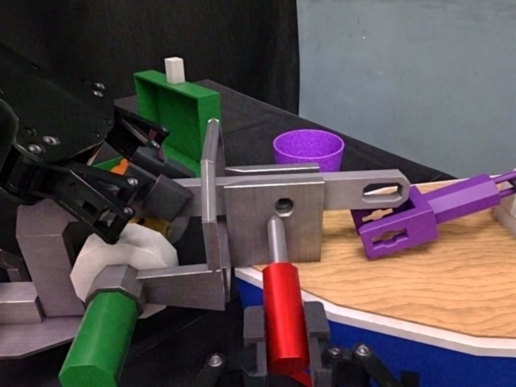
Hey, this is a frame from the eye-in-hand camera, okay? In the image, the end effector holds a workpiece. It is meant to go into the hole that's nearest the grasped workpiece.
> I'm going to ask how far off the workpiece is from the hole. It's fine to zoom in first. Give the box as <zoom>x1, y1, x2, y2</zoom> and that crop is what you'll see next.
<zoom>230, 170, 330, 270</zoom>
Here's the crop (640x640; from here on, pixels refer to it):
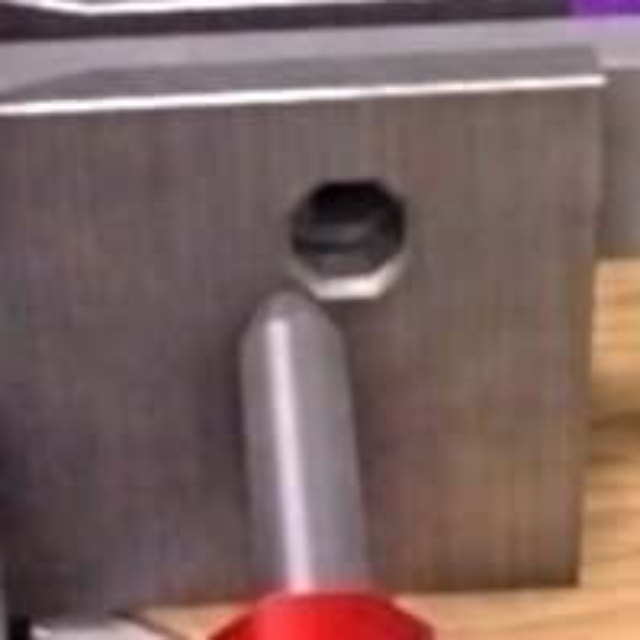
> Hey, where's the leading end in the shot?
[287, 307]
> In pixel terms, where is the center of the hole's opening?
[350, 237]
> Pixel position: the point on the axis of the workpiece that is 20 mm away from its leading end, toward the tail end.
[306, 506]
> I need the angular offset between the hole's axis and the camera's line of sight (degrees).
33
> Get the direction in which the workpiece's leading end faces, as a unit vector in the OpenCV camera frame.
[-0.04, -0.70, 0.71]
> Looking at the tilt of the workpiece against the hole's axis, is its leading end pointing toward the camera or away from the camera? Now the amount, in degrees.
14 degrees toward
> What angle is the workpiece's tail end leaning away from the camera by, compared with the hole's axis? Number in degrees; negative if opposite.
14
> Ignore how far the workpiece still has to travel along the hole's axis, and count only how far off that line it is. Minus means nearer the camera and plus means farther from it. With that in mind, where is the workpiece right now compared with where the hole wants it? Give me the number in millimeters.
+4 mm
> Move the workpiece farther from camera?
No
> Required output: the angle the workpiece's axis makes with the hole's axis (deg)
14
